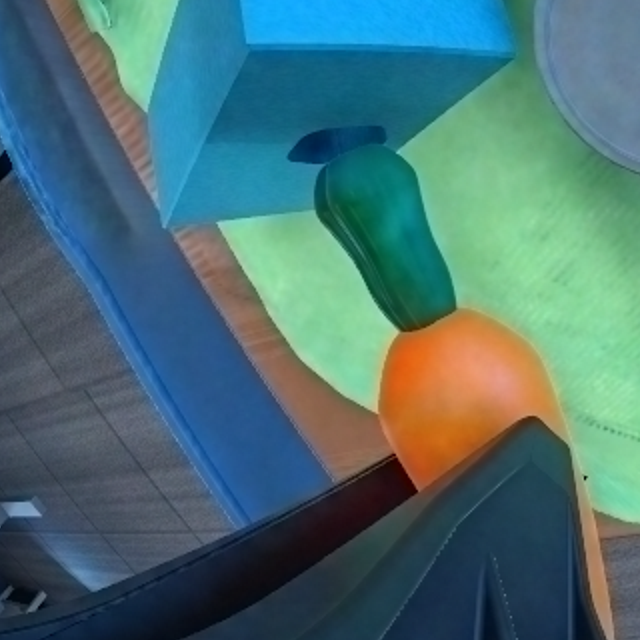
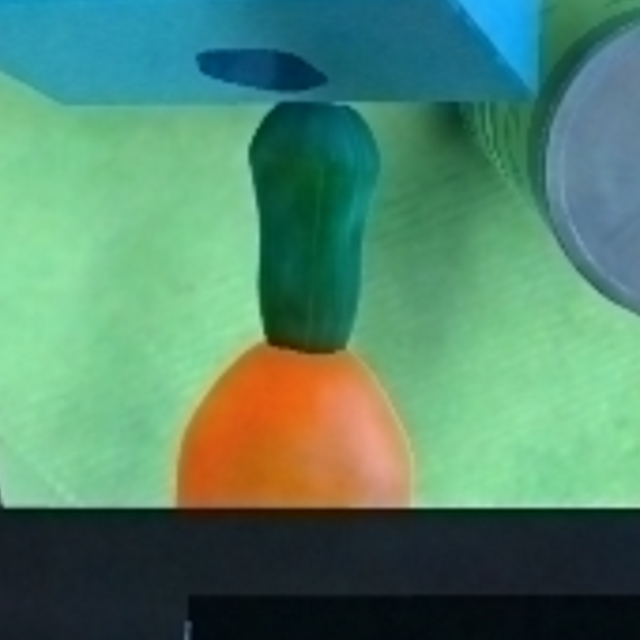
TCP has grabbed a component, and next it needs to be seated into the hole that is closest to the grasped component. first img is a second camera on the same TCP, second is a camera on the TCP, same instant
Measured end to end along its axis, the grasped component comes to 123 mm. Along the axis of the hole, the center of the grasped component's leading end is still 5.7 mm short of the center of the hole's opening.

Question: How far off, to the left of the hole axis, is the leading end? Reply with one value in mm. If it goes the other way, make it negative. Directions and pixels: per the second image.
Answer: -7.8
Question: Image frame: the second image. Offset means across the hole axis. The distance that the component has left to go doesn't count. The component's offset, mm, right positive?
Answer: 7.8 mm
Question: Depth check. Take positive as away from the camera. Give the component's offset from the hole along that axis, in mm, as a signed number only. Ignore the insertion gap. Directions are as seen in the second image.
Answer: -8.3
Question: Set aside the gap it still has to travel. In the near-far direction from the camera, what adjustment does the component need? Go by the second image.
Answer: Move it farther from the camera.
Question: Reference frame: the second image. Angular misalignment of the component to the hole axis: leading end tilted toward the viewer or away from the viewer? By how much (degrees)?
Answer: 15° toward
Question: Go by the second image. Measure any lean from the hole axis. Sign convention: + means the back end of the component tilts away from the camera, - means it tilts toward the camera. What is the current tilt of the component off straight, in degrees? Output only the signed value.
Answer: +15
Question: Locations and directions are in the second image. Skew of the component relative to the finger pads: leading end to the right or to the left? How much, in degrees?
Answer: 2° right
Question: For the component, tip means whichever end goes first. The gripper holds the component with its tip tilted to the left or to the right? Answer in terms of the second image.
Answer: The tip is tilted to the left.
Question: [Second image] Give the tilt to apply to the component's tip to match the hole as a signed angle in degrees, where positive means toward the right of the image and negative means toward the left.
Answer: +5°
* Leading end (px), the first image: (347, 153)
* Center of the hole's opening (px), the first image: (337, 145)
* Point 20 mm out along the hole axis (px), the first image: (360, 251)
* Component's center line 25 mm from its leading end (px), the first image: (412, 293)
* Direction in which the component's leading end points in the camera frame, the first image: [-0.42, -0.90, -0.12]
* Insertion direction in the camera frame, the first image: [-0.23, -0.97, 0.07]
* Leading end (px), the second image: (315, 101)
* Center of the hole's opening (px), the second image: (261, 70)
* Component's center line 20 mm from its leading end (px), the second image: (307, 261)
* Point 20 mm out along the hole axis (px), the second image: (240, 216)
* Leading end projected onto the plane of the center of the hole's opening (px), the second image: (321, 59)
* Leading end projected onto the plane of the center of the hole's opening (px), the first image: (340, 121)
